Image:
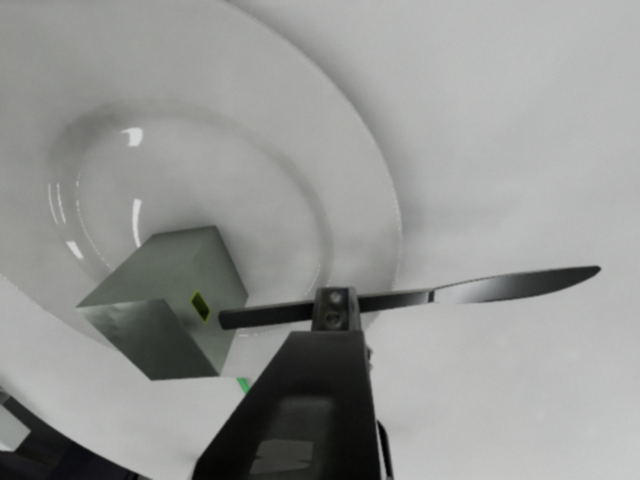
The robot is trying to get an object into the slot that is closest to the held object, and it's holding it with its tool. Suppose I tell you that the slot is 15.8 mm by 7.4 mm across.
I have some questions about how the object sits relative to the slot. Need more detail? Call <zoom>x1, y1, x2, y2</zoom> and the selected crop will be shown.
<zoom>180, 250, 310, 380</zoom>
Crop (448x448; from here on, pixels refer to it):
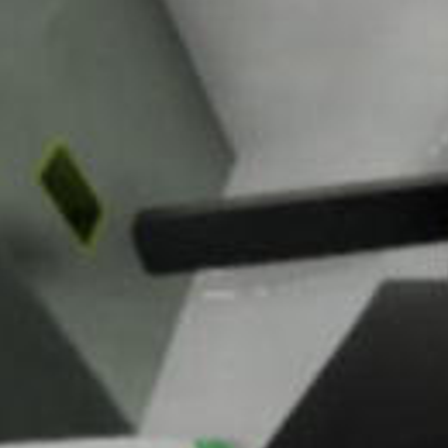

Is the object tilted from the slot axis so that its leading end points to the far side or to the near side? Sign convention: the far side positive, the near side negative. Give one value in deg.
-7

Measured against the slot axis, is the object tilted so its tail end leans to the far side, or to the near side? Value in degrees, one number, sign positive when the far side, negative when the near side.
7

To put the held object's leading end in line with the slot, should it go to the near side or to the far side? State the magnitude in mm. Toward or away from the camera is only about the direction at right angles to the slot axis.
Near side, 5.4 mm

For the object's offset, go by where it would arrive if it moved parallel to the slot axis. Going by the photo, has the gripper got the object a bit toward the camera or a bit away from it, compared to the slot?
A bit away from the camera, 5.4 mm.

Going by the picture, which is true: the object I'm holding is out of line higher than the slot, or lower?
lower

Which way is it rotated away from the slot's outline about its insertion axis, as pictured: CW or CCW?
CW

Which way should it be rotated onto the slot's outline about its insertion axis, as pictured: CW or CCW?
CCW

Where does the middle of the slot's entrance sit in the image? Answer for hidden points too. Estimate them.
(73, 195)

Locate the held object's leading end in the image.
(139, 244)

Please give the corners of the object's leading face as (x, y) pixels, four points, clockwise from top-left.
(133, 208), (152, 264), (146, 278), (126, 222)

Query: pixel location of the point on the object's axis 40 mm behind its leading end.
(394, 212)

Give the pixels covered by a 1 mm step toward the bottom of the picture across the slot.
6.7

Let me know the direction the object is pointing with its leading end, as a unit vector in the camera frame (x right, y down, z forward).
[-0.99, 0.12, 0.00]

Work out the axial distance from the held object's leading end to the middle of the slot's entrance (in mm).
7.9 mm

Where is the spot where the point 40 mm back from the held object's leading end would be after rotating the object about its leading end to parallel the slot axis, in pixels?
(389, 220)

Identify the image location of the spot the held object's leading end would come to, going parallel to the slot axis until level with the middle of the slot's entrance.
(92, 248)

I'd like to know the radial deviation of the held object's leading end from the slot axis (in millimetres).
9.8 mm
